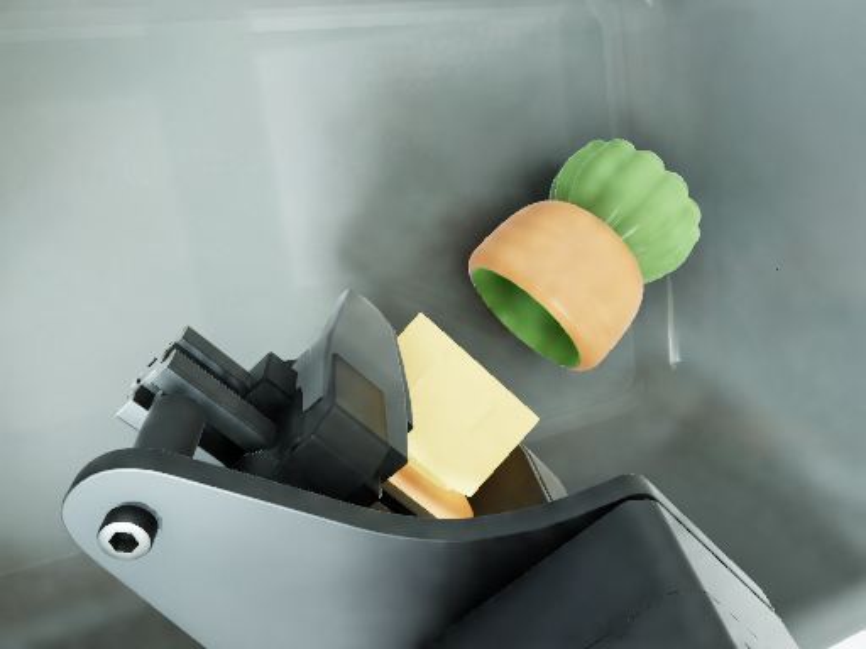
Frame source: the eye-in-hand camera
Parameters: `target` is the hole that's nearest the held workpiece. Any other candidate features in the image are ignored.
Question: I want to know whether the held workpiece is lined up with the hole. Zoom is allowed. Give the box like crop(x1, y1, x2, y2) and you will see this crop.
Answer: crop(330, 140, 720, 530)
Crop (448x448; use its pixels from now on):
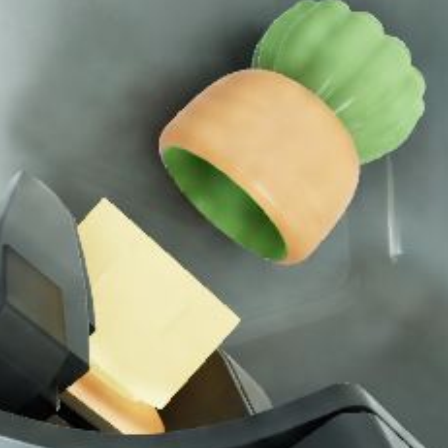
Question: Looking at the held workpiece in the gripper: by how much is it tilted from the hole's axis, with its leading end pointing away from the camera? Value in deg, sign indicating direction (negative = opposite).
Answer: -11.3
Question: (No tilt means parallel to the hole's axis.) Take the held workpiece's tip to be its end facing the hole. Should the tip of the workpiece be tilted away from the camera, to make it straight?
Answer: Yes
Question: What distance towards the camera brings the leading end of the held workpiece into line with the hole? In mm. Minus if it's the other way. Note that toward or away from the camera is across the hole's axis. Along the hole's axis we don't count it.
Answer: -18.3
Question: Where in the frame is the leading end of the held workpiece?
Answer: (172, 257)
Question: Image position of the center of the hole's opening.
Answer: (223, 204)
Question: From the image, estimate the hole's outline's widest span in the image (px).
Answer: 161 px
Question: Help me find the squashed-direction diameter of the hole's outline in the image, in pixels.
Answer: 46 px
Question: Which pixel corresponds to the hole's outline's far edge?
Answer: (209, 219)
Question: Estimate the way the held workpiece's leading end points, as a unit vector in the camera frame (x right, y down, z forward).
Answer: [0.66, -0.75, 0.00]
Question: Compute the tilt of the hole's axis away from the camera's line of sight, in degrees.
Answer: 73.6°
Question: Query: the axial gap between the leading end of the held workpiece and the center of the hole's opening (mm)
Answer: 17.9 mm
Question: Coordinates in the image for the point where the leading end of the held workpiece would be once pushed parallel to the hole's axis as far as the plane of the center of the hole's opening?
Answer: (243, 180)
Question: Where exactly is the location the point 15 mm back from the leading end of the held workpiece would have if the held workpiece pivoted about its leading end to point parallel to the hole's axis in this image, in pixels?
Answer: (110, 325)
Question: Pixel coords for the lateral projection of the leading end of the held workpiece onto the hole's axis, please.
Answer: (160, 273)
